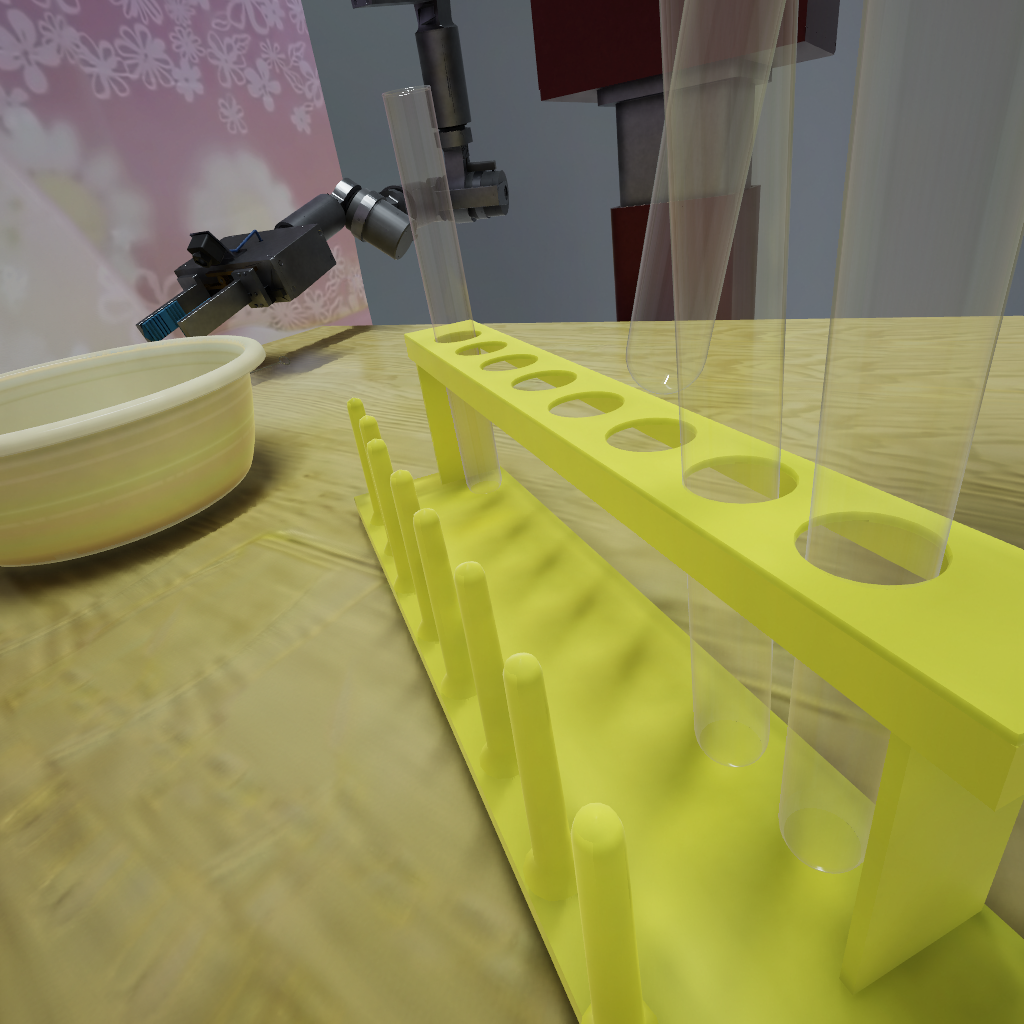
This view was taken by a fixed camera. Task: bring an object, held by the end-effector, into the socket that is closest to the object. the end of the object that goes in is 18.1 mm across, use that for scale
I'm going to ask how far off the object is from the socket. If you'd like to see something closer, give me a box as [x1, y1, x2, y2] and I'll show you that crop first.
[570, 280, 770, 480]
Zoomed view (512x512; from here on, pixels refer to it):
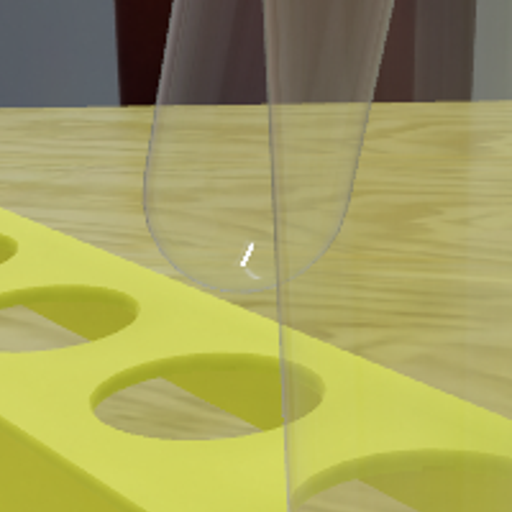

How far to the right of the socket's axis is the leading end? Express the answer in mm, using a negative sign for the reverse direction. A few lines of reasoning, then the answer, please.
Leading end at (225, 289), socket at (205, 394)
Gap along the axis ≈ 10.0 mm
Pushed straight in, it lands at (228, 390)
Its miss has a component of 22.9 px to the right
Scale that way ≈ 10.65 px/mm
Offset = 22.9 / 10.65 = 2.2 mm
So: 2.2

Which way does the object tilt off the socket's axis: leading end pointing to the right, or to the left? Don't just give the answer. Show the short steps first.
Leading end at (225, 289)
10 mm back along its center line: (246, 181)
If it were straight, that would be at (222, 183)
The difference has a component of 24.3 px to the right
At about 11.37 px/mm, that's 24.3 / 11.37 = 2.1 mm
Its back end leans asin(2.1 / 10) = 12° that way, so its leading end points to the left
So: Left

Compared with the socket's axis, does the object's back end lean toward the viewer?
No

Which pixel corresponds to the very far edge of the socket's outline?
(205, 353)

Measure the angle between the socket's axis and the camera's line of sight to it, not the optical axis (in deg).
68

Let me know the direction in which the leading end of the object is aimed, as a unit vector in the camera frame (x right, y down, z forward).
[-0.10, 0.91, 0.41]
